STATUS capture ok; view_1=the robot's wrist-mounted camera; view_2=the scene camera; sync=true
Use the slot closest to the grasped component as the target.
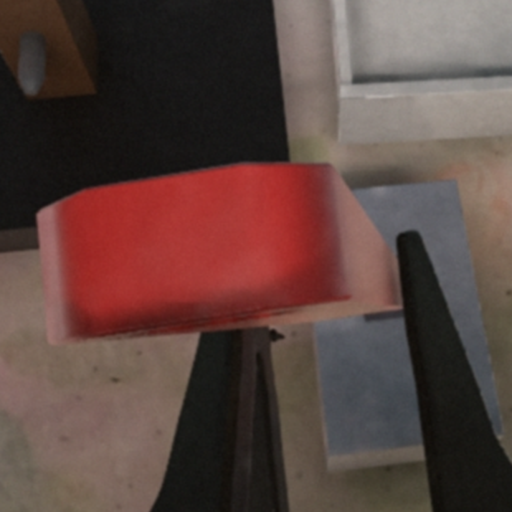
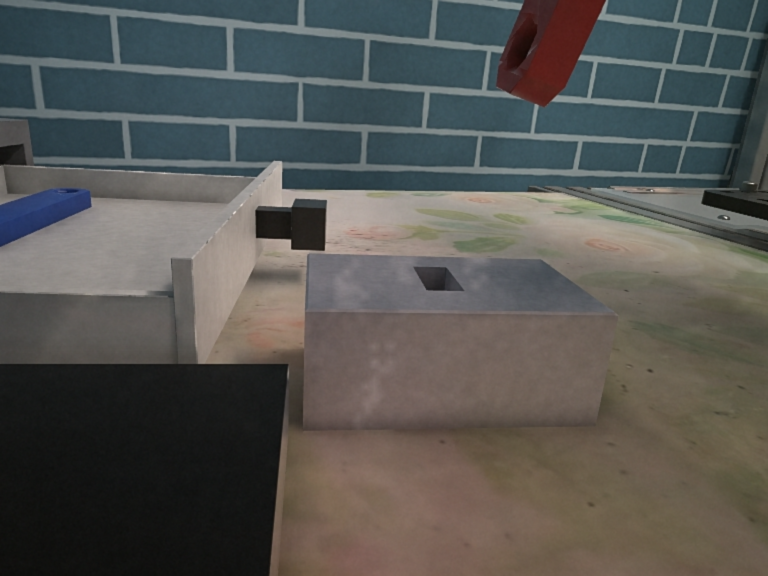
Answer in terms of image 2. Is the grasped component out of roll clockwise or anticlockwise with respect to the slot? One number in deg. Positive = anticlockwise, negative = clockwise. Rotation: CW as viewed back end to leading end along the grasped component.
1
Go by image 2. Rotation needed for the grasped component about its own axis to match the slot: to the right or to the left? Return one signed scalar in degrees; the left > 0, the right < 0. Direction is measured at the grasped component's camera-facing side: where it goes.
1
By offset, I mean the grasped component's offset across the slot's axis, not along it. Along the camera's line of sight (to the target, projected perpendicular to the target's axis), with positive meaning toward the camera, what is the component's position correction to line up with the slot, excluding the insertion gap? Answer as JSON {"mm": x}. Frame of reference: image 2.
{"mm": -9.8}
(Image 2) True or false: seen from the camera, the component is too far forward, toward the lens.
True
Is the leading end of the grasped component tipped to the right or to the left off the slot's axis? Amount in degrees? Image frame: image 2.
left, 17°
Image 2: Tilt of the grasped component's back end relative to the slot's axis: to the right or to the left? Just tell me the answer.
right
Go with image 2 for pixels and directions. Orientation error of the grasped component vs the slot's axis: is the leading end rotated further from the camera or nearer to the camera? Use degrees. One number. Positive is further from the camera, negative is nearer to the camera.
4
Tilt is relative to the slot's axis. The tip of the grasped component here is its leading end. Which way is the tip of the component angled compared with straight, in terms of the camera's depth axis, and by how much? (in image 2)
Away from the camera, 4°
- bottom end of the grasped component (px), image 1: (362, 294)
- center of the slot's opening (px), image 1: (399, 300)
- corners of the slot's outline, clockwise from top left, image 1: (359, 287), (433, 279), (439, 313), (364, 321)
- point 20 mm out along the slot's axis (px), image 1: (405, 277)
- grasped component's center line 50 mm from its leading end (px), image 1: (341, 289)
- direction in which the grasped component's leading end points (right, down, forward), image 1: [0.09, 0.17, 0.98]
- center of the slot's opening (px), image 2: (437, 278)
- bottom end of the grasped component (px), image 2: (519, 97)
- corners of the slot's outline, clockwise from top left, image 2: (412, 266), (446, 267), (465, 291), (426, 290)
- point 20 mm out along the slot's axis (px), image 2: (444, 204)
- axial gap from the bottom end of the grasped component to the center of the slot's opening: 46.8 mm
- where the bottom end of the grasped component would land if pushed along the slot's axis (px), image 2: (493, 295)
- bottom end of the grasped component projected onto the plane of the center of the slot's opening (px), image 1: (355, 346)
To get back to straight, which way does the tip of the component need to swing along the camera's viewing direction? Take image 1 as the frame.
Toward the camera
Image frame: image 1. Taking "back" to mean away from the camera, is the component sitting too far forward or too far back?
too far forward
